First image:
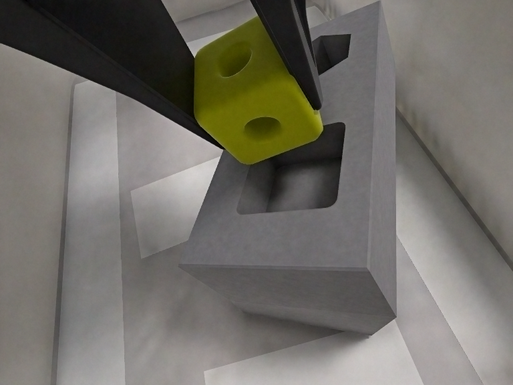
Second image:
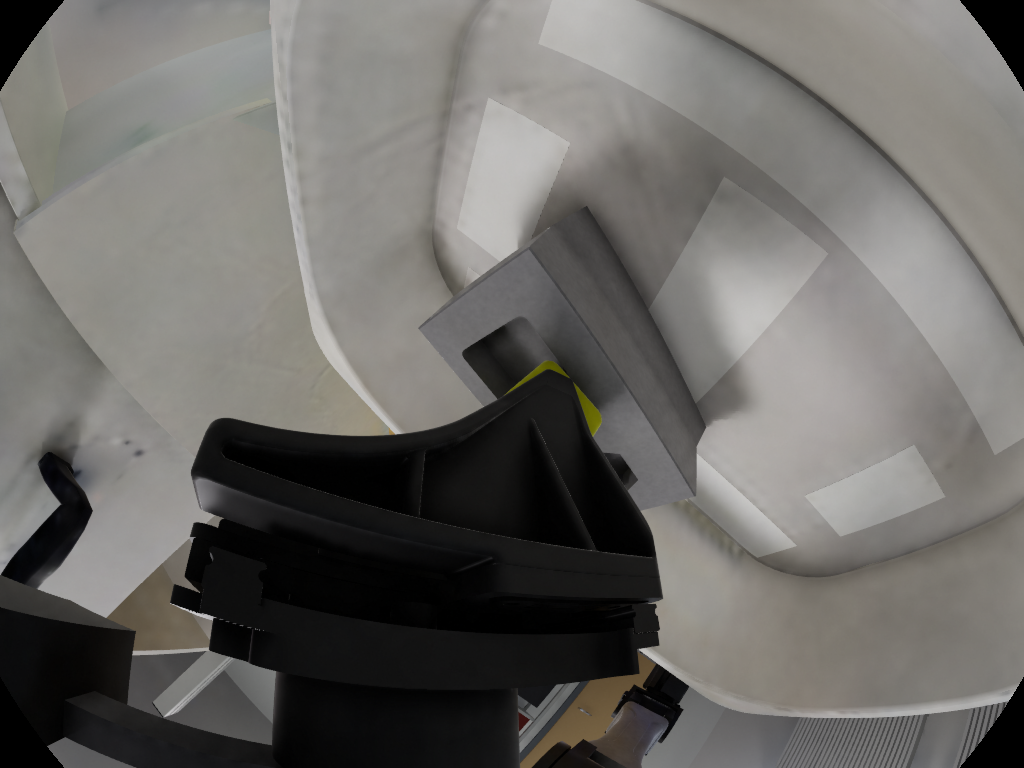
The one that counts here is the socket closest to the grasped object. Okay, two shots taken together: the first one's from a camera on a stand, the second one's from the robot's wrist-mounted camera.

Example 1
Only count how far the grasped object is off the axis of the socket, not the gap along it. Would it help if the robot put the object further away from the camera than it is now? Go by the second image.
No
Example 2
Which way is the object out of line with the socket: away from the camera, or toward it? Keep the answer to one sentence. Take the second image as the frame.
It is out of line away from the camera.
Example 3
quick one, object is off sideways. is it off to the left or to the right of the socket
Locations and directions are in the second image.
to the right
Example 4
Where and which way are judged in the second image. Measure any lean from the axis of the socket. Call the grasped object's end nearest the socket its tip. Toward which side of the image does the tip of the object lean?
Right
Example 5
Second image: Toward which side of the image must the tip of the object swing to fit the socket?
Left
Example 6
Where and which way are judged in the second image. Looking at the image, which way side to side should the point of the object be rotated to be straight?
Left
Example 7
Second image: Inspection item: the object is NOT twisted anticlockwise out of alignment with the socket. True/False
False
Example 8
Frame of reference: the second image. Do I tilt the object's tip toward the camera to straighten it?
Yes.
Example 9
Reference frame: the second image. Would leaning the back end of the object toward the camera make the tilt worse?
Yes
